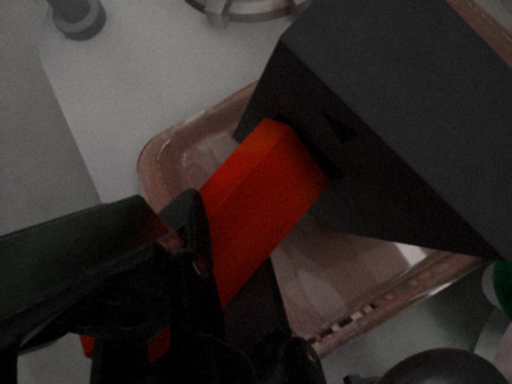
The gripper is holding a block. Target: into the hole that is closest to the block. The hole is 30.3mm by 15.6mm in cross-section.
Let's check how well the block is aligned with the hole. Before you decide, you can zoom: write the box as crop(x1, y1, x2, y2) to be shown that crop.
crop(160, 70, 370, 280)
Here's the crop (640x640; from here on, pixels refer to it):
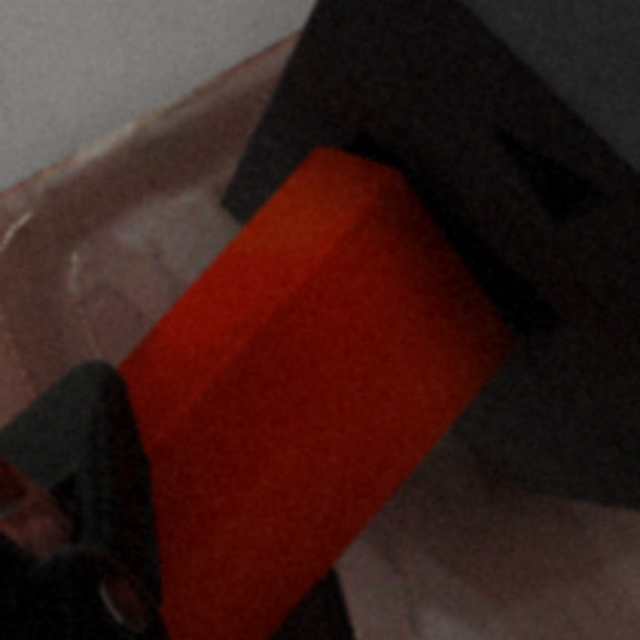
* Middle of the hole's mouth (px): (448, 238)
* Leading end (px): (423, 244)
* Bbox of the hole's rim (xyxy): [335, 126, 573, 337]
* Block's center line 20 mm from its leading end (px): (304, 380)
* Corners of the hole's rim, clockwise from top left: (362, 126), (573, 327), (523, 337), (335, 158)
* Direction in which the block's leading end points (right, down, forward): [0.65, -0.74, 0.13]
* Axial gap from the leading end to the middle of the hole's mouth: 2.3 mm
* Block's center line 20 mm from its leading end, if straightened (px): (302, 378)
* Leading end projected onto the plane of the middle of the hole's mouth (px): (437, 229)
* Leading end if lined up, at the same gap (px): (434, 254)
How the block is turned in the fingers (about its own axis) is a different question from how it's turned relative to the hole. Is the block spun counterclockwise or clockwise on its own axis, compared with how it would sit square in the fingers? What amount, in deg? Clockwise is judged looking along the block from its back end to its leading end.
11° clockwise
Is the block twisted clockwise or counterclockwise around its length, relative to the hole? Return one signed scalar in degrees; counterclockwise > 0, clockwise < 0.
-33
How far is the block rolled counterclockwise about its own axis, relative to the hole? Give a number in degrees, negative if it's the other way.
-33
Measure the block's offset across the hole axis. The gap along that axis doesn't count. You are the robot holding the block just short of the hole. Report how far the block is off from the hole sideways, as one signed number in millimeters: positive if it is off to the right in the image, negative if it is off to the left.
-1.6 mm
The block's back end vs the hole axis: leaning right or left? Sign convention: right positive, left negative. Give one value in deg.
1
